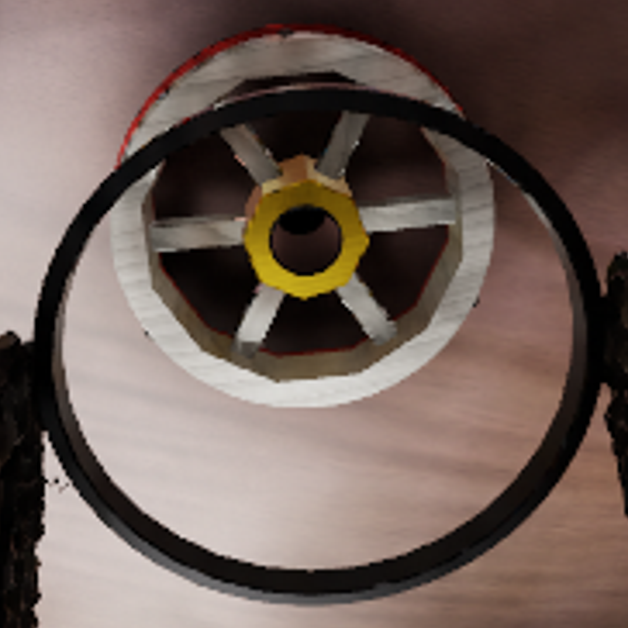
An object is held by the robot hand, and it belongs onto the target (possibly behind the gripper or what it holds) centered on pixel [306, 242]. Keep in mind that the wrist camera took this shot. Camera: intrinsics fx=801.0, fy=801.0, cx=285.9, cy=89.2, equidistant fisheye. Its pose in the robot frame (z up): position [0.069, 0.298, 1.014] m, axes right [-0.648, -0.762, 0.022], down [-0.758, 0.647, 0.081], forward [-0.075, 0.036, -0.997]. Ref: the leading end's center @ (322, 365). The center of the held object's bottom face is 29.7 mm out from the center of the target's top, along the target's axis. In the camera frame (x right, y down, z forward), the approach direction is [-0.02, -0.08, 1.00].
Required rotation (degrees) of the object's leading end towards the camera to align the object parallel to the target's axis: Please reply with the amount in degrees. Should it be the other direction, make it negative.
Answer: -0.1
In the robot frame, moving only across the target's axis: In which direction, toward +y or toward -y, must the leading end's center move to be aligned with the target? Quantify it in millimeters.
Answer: -y, 4.9 mm
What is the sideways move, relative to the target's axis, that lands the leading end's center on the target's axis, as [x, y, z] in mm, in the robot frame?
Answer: [6.8, -4.9, 0.0]
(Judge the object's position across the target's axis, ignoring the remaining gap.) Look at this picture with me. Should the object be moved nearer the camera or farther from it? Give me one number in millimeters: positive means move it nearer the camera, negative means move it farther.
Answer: +8.4 mm
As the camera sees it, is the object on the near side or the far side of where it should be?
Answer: the far side
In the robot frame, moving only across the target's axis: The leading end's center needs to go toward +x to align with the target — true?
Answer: yes
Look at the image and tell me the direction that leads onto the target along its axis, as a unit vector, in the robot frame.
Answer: [0.00, 0.00, -1.00]
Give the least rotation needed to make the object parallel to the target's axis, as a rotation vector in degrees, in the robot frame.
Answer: [0, 0, 0]
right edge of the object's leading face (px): (589, 311)
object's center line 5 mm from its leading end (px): (324, 382)
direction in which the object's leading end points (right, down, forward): [-0.02, -0.08, 1.00]
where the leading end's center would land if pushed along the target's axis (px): (310, 291)
